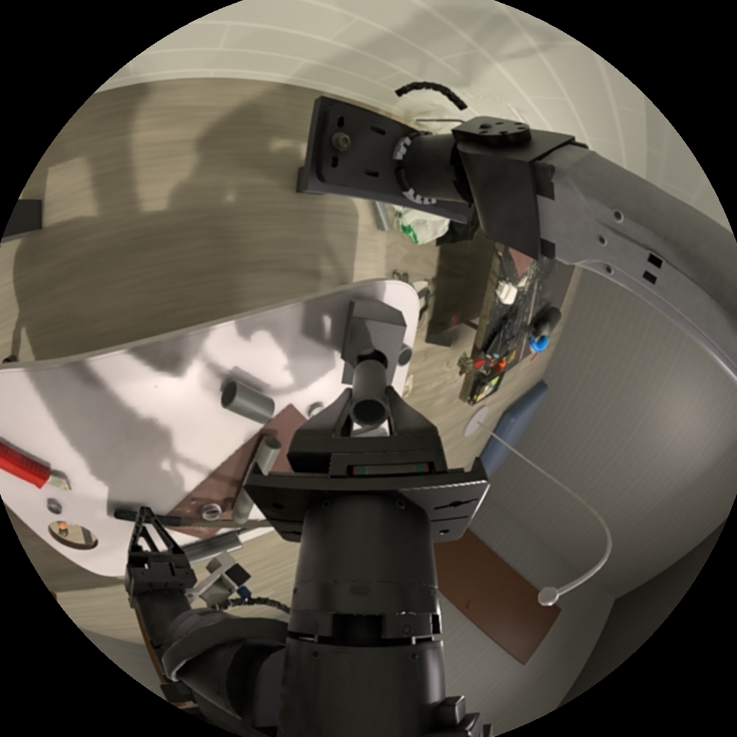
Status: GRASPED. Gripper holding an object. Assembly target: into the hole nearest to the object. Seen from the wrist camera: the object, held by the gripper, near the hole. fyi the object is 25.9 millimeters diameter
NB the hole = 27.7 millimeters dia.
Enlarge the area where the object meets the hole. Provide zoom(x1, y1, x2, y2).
zoom(320, 300, 440, 420)
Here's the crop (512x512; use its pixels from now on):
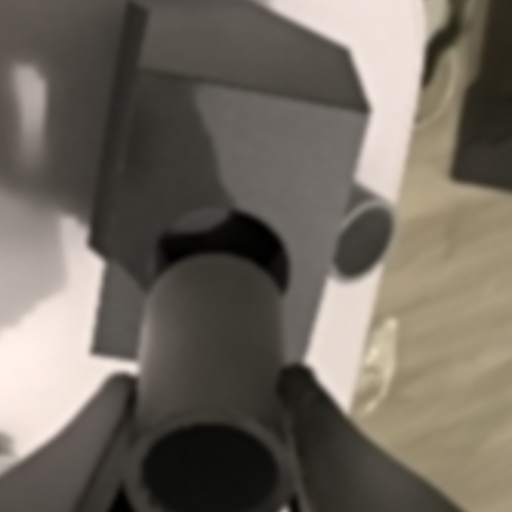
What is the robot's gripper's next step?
Move the object 0.09 cm right and 0.23 cm toward the camera. Then guide it straight in.
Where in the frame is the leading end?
[215, 314]
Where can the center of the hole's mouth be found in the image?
[220, 271]
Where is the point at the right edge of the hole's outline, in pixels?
[291, 272]
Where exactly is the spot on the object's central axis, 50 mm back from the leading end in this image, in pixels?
[209, 479]
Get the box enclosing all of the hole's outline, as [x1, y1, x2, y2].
[149, 207, 290, 332]
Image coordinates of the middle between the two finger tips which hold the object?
[213, 395]
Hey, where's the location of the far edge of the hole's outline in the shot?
[219, 332]
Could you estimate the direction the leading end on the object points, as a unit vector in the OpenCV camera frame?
[0.02, -0.48, 0.88]
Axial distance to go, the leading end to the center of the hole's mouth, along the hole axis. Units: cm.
1.30 cm
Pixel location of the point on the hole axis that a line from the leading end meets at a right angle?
[220, 304]
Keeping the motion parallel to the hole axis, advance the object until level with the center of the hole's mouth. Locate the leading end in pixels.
[215, 282]
